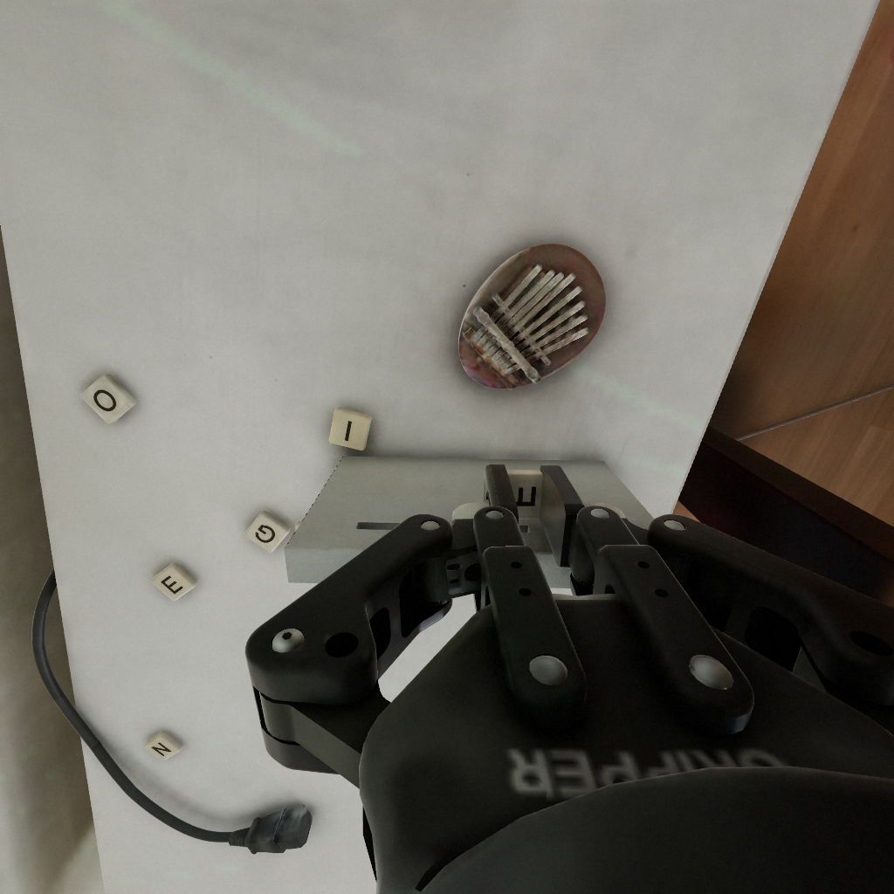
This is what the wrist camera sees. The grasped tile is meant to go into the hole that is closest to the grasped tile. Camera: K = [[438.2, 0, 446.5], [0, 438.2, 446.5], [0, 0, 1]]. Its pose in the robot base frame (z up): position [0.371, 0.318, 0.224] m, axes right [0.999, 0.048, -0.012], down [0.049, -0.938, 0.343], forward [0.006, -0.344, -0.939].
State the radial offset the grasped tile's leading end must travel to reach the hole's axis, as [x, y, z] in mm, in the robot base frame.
[-5.8, -0.2, 3.0]
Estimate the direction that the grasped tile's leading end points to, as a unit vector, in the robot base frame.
[0.05, -1.00, 0.02]
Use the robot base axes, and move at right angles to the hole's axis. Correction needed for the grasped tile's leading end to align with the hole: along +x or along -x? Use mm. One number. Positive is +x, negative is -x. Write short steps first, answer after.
Move right ≈ -5.2 mm, along [0.99, 0.03, 0.16]
Move farther from the camera ≈ -3.9 mm, along [0.16, 0.01, -0.99]
x: -5.2 × 0.99 + -3.9 × 0.16 = -5.8 mm
Answer: -5.8
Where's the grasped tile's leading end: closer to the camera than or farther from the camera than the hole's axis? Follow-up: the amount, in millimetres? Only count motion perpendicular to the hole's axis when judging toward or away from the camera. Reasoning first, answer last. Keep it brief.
Leading end at (518, 517), hole at (504, 528)
Gap along the axis ≈ 3.4 mm
Pushed straight in, it lands at (517, 524)
Its miss has a component of 5.0 px farther from the camera
Scale that way ≈ 1.29 px/mm
Offset = 5.0 / 1.29 = 3.9 mm
Answer: Farther, 3.9 mm
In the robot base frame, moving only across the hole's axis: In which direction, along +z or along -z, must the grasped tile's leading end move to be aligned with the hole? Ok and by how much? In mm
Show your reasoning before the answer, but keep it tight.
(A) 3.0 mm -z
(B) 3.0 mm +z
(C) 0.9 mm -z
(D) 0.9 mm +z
Move right ≈ -5.2 mm, along [0.99, 0.03, 0.16]
Move farther from the camera ≈ -3.9 mm, along [0.16, 0.01, -0.99]
z: -5.2 × 0.16 + -3.9 × -0.99 = 3.0 mm
Answer: B
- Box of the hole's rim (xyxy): [478, 524, 530, 532]
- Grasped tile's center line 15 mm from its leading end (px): (520, 482)
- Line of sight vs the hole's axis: 60°
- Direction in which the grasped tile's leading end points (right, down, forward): [0.00, 0.95, 0.33]
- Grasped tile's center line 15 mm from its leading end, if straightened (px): (521, 482)
